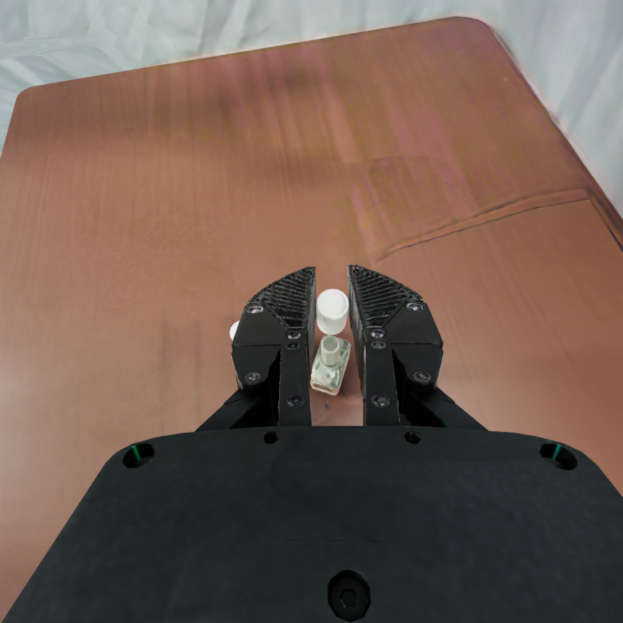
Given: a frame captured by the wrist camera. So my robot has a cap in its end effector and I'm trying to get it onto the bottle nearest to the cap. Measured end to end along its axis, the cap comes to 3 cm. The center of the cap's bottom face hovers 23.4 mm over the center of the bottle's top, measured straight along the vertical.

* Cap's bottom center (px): (331, 320)
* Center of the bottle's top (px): (330, 344)
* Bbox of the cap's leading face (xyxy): [317, 307, 345, 334]
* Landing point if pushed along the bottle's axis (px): (331, 335)
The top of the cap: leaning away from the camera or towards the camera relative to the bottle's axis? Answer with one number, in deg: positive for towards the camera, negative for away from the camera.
7.2
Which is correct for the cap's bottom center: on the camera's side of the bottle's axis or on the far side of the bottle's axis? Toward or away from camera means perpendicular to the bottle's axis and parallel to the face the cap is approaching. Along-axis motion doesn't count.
Far side
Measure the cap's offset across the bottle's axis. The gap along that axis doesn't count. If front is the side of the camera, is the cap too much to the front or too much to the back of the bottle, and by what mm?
Too much to the back, 5.6 mm.
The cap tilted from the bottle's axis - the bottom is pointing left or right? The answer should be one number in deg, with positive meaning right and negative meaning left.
-0.9
